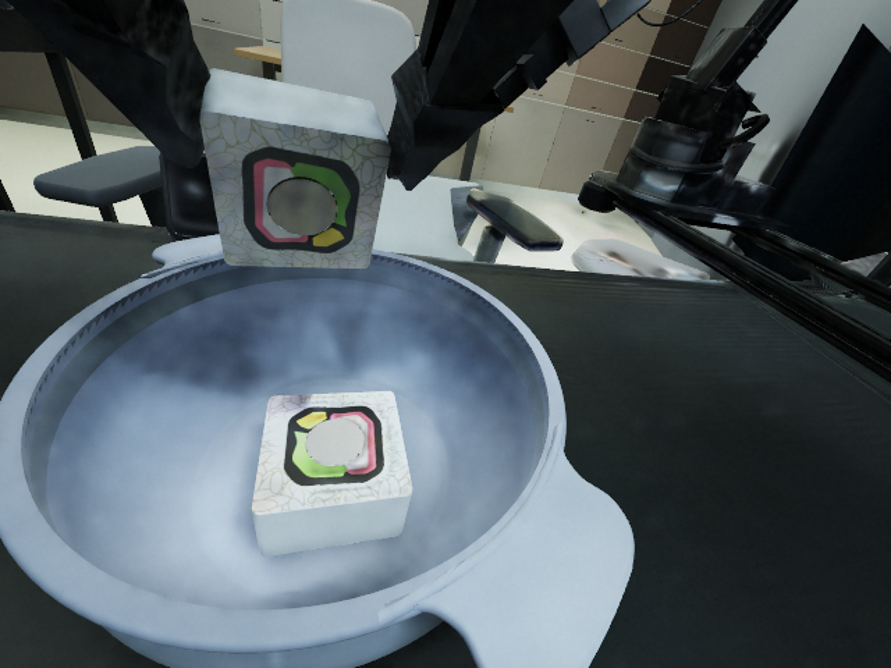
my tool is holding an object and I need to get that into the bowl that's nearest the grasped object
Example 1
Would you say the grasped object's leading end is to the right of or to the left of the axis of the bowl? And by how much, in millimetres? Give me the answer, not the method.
left, 8.6 mm
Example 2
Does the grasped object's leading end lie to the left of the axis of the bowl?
yes
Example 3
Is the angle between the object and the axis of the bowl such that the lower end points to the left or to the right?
left
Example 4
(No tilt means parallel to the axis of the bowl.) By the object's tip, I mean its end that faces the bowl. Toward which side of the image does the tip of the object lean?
Left
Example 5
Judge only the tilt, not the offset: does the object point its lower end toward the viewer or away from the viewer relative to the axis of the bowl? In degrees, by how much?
away, 13.7 degrees
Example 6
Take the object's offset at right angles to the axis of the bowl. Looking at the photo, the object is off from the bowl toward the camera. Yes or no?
No
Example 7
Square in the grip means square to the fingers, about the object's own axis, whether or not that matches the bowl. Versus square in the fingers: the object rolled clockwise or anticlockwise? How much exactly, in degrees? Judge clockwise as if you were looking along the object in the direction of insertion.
anticlockwise, 8.4 degrees
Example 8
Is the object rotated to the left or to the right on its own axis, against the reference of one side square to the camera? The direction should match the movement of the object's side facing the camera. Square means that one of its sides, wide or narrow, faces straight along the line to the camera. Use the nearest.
right
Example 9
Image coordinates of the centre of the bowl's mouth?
(334, 347)
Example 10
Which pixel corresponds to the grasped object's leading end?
(299, 242)
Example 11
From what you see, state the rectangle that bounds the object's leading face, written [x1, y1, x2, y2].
[225, 216, 368, 269]
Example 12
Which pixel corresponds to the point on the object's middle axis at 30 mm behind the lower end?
(300, 140)
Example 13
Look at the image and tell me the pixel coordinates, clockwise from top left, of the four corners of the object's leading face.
(228, 216), (357, 225), (368, 269), (225, 265)
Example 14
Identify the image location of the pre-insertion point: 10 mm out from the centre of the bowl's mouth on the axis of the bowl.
(335, 315)
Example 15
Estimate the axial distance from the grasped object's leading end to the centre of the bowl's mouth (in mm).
12.6 mm
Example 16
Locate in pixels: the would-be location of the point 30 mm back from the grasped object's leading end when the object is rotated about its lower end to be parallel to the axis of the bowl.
(295, 128)
